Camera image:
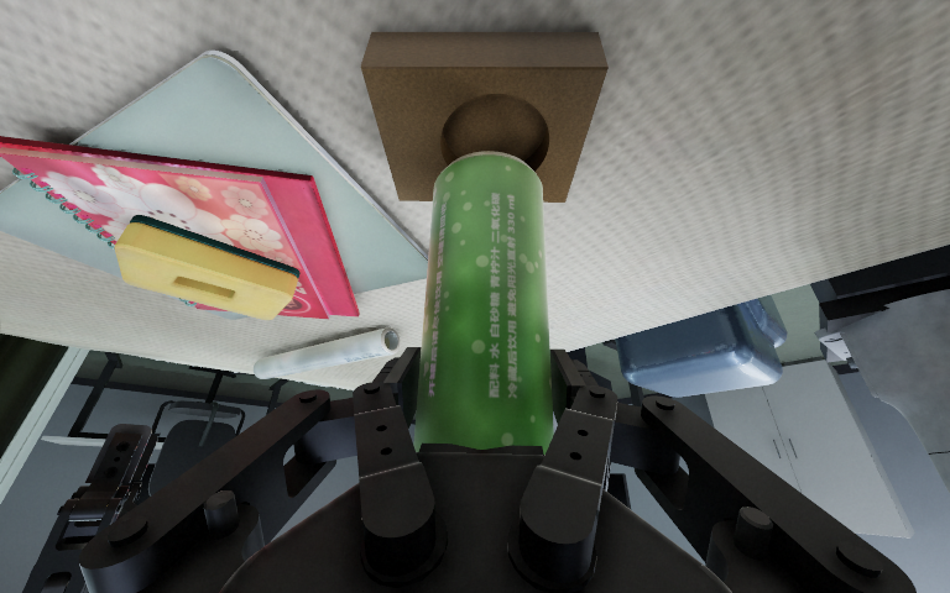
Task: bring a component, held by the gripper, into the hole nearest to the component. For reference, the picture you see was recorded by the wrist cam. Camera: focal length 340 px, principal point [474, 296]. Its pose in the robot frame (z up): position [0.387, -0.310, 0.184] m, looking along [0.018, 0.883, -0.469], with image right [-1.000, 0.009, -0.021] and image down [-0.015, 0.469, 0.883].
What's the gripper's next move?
Tilt the component's rear end 9° toward the viewer, pivoting on its leading end. Move the component 3.4 mm to the right and 7.7 mm toward the viewer. Then slide it straight in.
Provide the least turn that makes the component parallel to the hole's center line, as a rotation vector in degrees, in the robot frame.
[9, 0, 0]
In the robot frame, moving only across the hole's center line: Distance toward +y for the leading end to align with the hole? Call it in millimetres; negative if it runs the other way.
-7.8
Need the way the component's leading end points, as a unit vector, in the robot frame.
[-0.01, -0.16, -0.99]
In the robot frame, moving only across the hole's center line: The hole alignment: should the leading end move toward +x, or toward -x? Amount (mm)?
-x, 3.2 mm
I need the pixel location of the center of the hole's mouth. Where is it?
[494, 147]
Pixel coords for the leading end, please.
[488, 183]
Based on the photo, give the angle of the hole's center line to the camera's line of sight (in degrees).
38°
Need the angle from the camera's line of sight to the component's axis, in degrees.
53°
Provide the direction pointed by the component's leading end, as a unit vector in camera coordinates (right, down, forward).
[0.03, -0.95, 0.33]
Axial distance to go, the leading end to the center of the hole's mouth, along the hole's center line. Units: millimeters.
18.4 mm
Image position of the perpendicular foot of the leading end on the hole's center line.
[494, 172]
